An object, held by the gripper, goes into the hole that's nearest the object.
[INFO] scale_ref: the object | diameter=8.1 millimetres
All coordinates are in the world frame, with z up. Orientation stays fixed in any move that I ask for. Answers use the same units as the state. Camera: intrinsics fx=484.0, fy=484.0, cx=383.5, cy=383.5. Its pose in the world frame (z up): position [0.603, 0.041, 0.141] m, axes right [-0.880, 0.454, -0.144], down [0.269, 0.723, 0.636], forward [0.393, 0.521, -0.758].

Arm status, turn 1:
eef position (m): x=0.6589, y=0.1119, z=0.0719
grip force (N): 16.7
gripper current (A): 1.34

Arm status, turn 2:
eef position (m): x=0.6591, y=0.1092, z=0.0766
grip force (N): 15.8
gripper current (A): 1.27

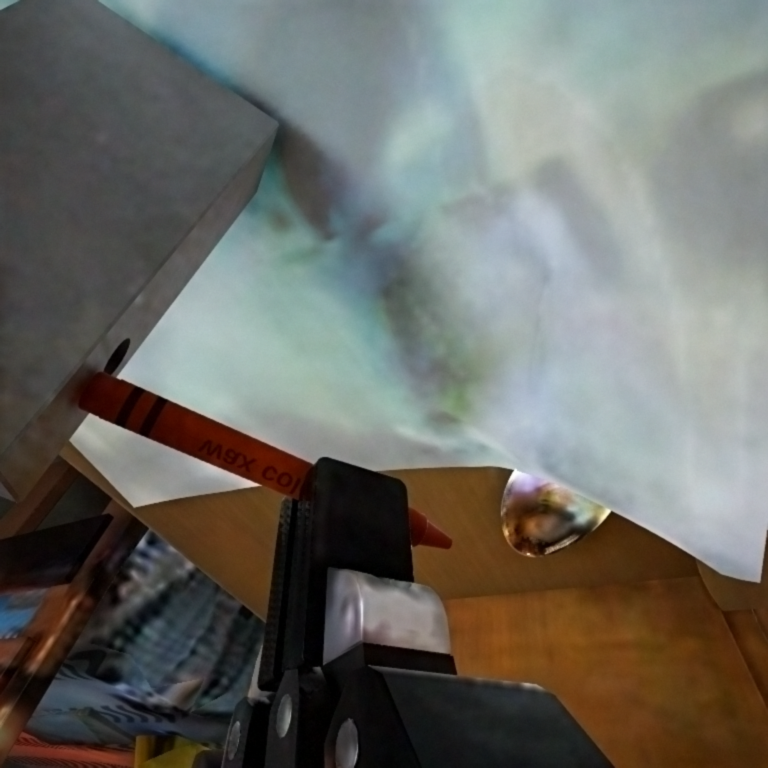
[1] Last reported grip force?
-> 15.8 N
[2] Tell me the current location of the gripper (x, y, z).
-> x=0.6591, y=0.1092, z=0.0766
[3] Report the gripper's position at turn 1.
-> x=0.6589, y=0.1119, z=0.0719
